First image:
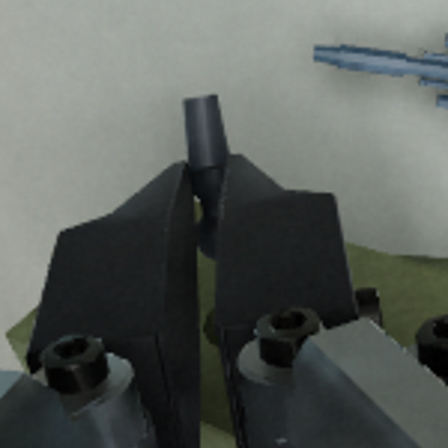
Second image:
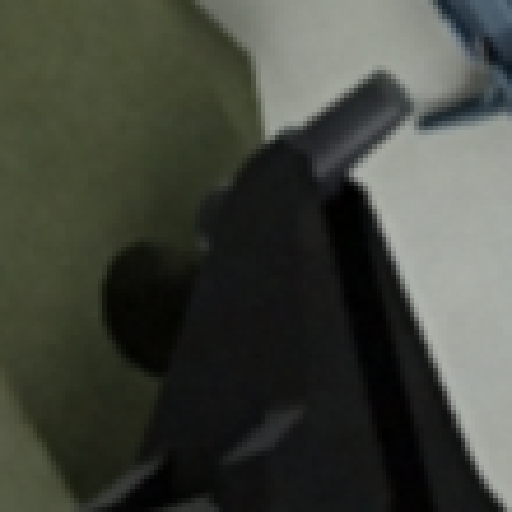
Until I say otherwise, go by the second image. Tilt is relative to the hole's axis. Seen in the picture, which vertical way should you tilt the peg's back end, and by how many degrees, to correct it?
Down, 14°
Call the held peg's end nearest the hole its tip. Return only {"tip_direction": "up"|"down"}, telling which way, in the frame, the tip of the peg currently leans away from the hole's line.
{"tip_direction": "down"}
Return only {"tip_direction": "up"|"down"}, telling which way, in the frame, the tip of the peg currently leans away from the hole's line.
{"tip_direction": "down"}
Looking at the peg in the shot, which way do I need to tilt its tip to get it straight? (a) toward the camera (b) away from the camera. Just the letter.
b
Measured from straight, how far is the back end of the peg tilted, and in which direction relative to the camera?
21°, away from the camera
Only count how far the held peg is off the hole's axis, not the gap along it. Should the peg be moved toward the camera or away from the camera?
toward the camera
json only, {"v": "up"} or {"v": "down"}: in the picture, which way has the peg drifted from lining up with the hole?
{"v": "up"}
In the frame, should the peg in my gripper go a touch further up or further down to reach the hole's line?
down
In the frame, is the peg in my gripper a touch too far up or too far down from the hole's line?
up
